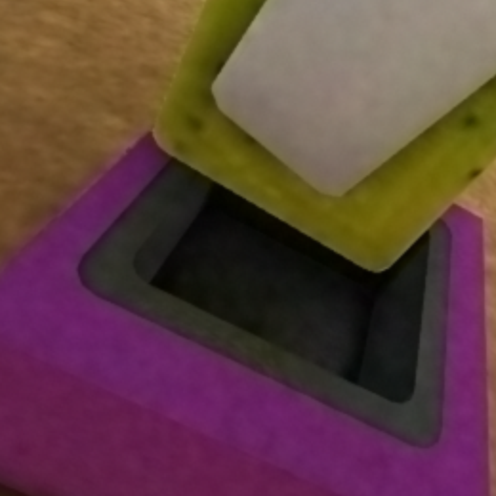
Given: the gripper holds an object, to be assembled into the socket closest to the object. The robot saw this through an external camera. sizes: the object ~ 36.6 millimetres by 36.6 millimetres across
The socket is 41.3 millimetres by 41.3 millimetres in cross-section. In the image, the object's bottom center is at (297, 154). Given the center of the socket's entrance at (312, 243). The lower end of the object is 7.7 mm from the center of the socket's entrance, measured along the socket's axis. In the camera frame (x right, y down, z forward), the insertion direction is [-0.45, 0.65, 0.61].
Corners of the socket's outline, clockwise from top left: (239, 121), (431, 227), (412, 412), (121, 270)
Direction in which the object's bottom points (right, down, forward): [-0.52, 0.62, 0.58]
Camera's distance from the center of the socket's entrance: 8.3 cm
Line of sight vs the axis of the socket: 49 degrees
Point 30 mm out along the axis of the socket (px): (412, 88)
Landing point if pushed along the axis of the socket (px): (279, 187)

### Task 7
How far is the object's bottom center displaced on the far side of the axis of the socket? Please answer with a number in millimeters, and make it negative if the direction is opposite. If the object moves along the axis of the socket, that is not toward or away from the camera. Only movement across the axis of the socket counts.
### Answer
+8.3

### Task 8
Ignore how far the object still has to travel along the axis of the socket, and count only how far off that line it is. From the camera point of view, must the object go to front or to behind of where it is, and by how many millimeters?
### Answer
To front, 8.3 mm

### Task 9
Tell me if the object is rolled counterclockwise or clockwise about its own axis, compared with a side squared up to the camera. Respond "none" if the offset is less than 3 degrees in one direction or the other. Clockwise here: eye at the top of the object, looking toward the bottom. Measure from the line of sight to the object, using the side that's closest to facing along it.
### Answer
Counterclockwise

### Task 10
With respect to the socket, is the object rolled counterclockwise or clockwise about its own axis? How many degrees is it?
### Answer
1 degree counterclockwise

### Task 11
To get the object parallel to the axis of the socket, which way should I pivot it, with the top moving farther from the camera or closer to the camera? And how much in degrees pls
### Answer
1 degree closer
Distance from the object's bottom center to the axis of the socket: 12.3 mm
